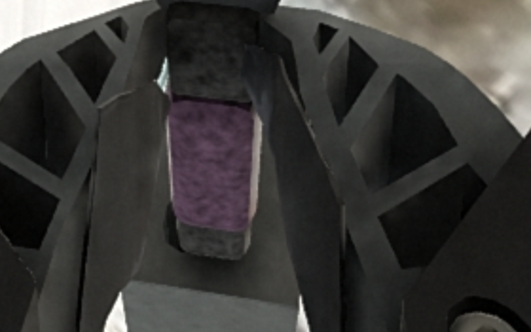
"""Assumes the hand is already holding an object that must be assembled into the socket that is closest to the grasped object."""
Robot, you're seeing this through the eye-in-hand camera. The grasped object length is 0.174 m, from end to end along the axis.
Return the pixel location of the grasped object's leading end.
(214, 238)
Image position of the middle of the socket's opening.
(206, 222)
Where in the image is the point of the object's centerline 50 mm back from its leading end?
(215, 113)
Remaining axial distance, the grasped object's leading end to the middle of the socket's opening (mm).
1.0 mm
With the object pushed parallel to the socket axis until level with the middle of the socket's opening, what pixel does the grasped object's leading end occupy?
(214, 240)
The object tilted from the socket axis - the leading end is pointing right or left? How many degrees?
right, 0.2 deg
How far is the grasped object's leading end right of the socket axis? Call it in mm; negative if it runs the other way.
2.1
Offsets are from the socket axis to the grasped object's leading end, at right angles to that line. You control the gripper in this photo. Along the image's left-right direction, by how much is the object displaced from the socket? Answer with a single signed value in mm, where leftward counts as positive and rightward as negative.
-2.1 mm
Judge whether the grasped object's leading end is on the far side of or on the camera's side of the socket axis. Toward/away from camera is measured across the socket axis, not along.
camera's side
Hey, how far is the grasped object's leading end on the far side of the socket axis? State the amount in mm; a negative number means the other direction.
-4.4
